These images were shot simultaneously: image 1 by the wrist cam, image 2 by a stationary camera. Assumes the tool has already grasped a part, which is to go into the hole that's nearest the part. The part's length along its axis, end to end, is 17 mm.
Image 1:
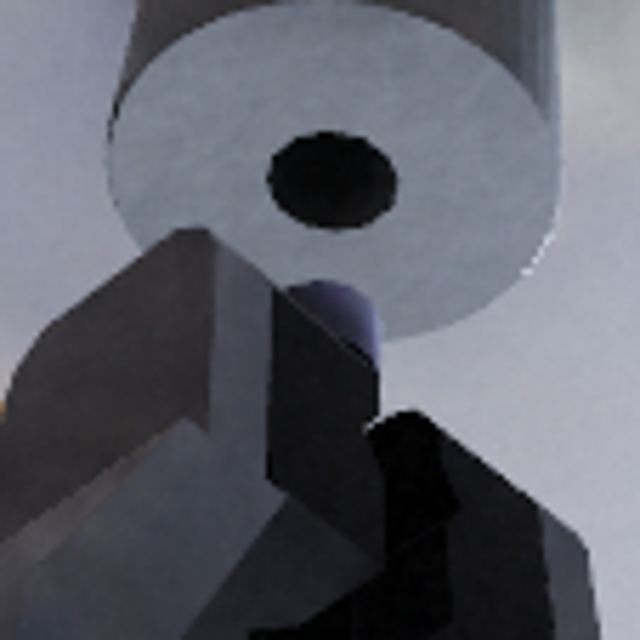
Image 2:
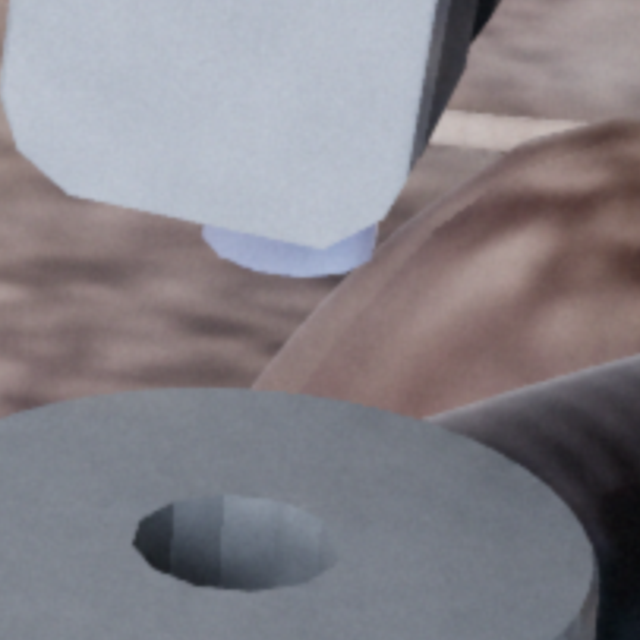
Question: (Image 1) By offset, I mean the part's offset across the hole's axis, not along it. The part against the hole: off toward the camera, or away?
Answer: toward the camera

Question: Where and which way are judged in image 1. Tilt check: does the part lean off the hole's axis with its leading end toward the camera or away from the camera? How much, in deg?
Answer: 1 degree away

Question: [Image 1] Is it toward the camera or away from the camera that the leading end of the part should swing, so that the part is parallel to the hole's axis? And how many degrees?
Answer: 1 degree toward

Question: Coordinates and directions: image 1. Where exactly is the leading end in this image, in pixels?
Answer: (322, 324)

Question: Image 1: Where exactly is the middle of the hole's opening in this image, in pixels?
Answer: (332, 182)

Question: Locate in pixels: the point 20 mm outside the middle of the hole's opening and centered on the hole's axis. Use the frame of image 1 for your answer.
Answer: (311, 395)

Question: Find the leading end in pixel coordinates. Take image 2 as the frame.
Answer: (289, 238)

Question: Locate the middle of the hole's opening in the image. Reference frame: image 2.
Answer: (237, 542)

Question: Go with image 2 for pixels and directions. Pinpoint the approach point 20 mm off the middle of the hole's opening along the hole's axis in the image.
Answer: (259, 150)

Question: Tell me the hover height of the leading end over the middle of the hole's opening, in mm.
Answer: 15

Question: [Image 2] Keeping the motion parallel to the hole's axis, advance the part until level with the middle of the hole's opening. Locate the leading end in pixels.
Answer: (271, 538)

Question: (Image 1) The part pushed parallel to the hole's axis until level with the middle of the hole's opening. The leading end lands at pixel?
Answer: (337, 165)

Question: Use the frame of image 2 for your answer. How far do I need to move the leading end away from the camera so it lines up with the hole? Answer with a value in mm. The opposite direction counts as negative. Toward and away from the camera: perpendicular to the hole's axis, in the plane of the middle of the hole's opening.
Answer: -1
